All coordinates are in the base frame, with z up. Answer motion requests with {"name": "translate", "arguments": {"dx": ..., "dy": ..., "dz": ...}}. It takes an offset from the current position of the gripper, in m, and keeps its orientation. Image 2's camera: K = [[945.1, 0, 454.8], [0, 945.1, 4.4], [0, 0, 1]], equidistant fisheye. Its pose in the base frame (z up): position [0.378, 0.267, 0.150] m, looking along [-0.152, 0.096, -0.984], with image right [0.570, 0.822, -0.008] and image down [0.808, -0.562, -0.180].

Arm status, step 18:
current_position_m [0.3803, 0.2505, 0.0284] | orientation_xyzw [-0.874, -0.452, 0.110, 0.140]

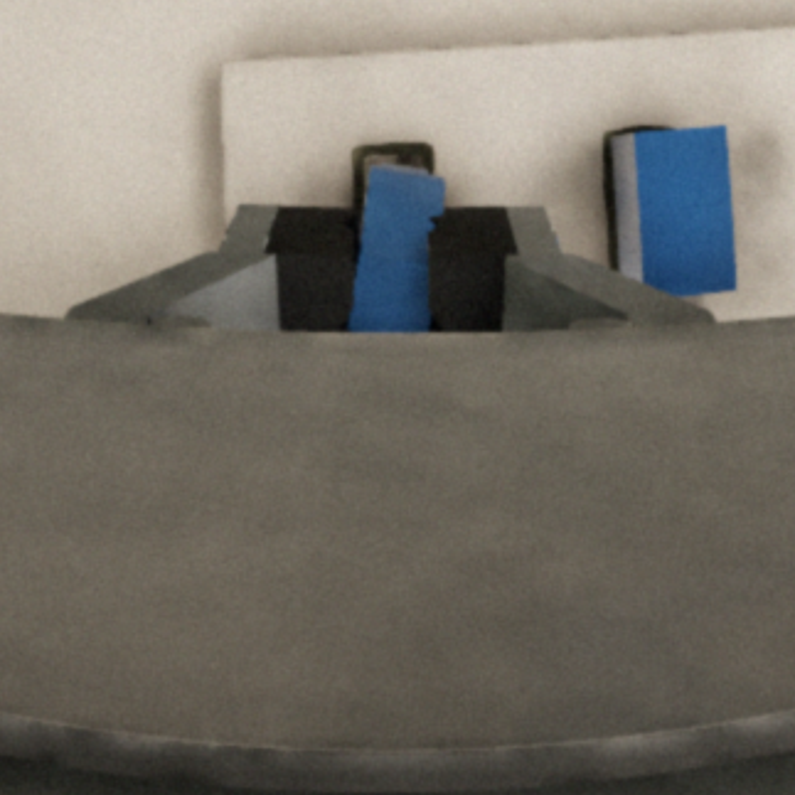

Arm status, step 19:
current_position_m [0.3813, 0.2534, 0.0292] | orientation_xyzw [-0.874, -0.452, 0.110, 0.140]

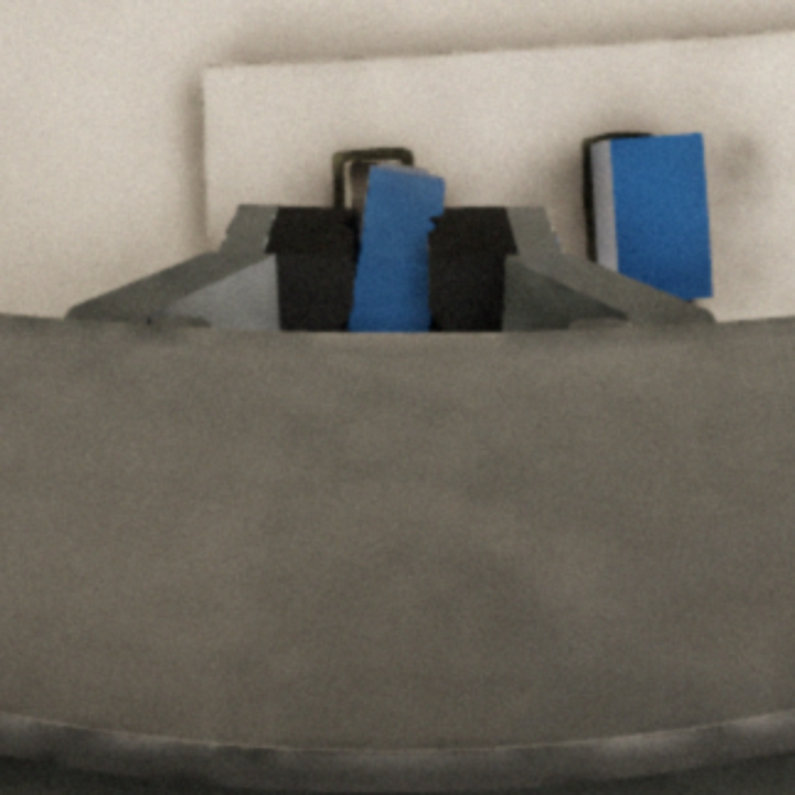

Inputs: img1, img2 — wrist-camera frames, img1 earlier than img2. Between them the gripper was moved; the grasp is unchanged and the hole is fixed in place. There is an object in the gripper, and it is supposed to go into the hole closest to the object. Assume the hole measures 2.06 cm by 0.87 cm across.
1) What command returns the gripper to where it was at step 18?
{"name": "translate", "arguments": {"dx": -0.0010, "dy": -0.0029, "dz": -0.0008}}
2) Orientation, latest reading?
[-0.874, -0.452, 0.110, 0.140]
